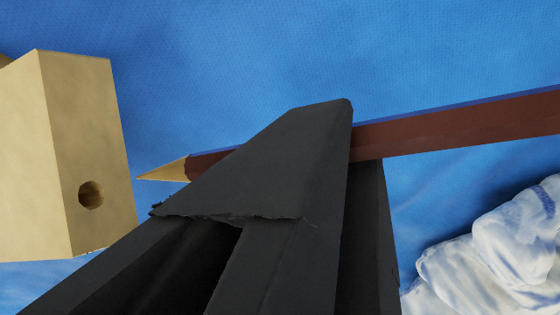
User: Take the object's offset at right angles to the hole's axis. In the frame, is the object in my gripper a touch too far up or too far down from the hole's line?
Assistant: up

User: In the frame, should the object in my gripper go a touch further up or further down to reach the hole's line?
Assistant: down

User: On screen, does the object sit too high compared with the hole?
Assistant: Yes

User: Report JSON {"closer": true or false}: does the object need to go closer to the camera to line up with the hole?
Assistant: {"closer": true}

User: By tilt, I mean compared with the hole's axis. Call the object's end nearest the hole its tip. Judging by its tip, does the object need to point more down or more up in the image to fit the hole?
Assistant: down

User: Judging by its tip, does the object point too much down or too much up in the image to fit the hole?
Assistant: up

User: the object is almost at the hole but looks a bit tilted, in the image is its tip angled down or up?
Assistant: its tip is angled up.
